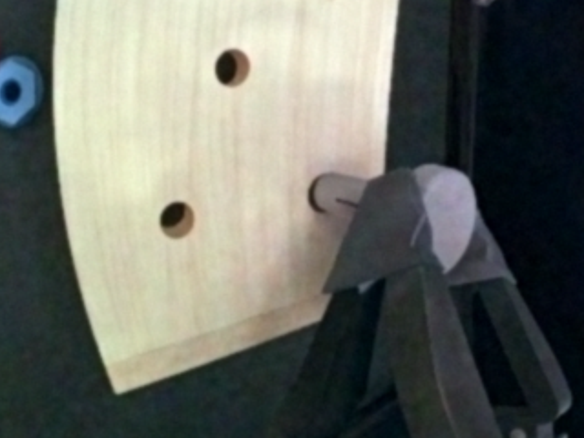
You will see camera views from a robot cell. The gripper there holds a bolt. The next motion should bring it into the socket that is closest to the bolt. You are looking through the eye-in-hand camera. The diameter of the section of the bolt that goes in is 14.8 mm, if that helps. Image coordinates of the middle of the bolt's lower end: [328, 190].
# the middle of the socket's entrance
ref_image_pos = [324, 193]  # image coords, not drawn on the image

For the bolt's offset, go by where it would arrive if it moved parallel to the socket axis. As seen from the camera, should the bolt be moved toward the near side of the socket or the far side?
far

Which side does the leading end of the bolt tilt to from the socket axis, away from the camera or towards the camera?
Towards

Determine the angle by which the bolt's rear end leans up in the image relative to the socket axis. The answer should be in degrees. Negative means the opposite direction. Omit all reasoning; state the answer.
5
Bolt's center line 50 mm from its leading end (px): [435, 221]
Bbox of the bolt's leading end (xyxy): [313, 171, 342, 209]
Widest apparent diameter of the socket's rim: 40 px
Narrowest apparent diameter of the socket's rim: 32 px
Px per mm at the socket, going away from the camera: 2.1
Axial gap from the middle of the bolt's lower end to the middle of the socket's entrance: 4 mm
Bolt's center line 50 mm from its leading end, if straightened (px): [422, 230]
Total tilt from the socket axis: 7 deg
